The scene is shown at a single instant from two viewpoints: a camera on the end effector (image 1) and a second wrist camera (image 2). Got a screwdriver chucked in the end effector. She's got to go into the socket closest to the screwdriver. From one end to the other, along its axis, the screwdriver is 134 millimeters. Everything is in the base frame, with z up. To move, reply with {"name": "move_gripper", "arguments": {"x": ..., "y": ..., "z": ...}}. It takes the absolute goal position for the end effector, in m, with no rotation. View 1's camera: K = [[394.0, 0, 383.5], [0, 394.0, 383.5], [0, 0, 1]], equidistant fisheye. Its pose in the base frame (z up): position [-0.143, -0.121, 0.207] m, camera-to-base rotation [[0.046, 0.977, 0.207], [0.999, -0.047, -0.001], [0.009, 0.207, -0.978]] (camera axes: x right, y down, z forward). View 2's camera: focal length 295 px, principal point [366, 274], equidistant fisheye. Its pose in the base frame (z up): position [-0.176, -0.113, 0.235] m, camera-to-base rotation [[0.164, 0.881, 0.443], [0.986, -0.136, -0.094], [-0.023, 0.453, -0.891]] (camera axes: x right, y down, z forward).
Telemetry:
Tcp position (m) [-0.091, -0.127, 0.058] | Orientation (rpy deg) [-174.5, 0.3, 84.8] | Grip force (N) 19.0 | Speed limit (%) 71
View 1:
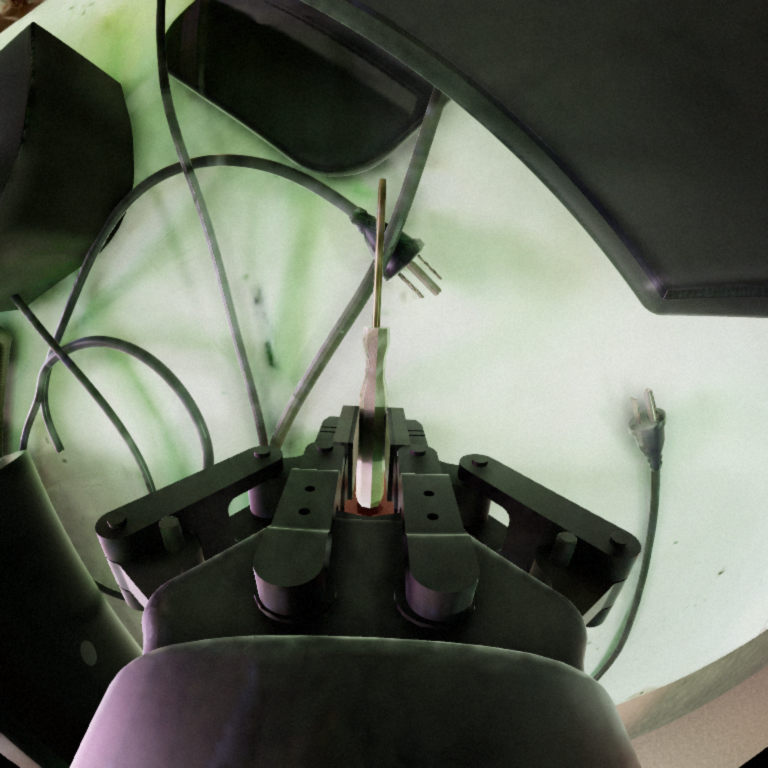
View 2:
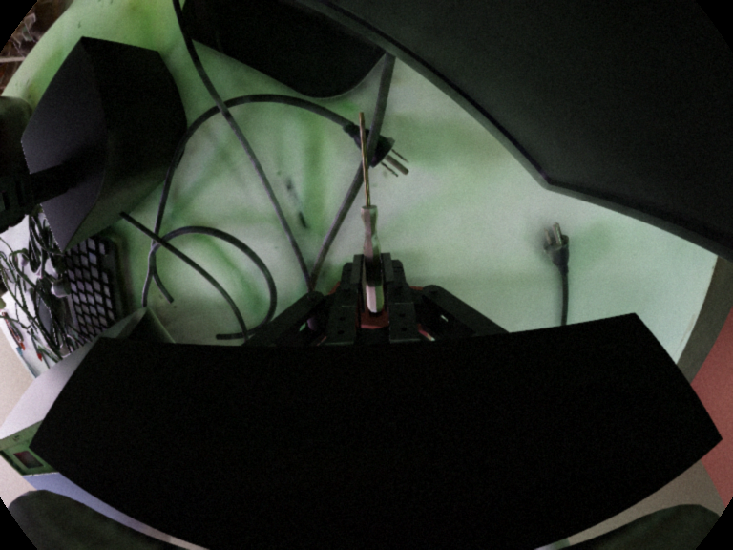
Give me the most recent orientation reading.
[-174.5, 0.3, 84.8]
